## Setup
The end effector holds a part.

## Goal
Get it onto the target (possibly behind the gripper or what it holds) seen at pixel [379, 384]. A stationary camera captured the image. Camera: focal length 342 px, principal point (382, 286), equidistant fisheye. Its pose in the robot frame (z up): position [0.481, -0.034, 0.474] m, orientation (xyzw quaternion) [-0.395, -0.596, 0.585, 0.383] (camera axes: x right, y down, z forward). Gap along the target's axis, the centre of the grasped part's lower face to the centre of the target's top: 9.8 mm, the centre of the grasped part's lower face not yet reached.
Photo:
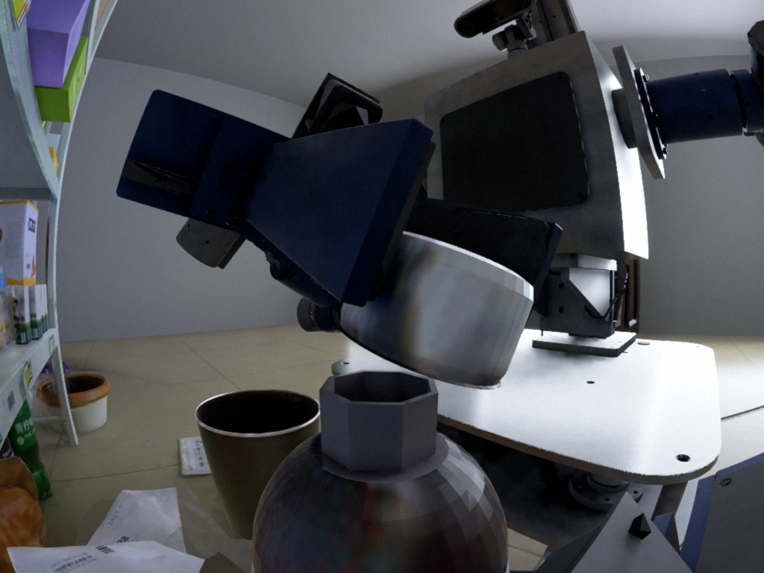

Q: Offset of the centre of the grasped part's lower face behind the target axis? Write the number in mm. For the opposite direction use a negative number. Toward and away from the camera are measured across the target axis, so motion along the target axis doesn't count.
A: -10.9
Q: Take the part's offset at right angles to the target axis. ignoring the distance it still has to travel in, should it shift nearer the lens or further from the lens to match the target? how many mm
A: further from the lens, 10.9 mm
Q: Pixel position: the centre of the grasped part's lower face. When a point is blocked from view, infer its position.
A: (420, 351)
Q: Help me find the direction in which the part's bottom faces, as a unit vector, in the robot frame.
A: [0.11, -0.33, -0.94]
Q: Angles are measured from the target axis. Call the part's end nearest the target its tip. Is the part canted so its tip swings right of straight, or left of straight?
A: Left
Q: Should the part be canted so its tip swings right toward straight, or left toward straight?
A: Right
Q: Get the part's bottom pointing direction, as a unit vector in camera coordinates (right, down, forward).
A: [-0.34, 0.94, 0.05]
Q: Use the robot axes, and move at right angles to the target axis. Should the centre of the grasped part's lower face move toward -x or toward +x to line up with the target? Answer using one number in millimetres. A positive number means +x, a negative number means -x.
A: -7.4
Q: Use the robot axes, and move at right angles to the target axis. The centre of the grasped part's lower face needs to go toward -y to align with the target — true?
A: Yes
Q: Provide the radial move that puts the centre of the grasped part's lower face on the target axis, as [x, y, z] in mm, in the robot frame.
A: [-7.4, -11.3, 0.0]
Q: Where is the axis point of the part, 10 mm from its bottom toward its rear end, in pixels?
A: (439, 300)
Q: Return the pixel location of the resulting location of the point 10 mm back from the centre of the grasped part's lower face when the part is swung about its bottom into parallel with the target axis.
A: (420, 296)
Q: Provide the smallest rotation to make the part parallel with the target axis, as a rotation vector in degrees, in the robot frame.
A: [19, 6, 0]
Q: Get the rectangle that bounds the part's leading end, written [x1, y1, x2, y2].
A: [337, 319, 500, 389]
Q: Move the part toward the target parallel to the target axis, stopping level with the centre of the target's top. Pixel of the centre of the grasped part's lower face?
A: (419, 401)
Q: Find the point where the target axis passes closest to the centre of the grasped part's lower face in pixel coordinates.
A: (379, 340)
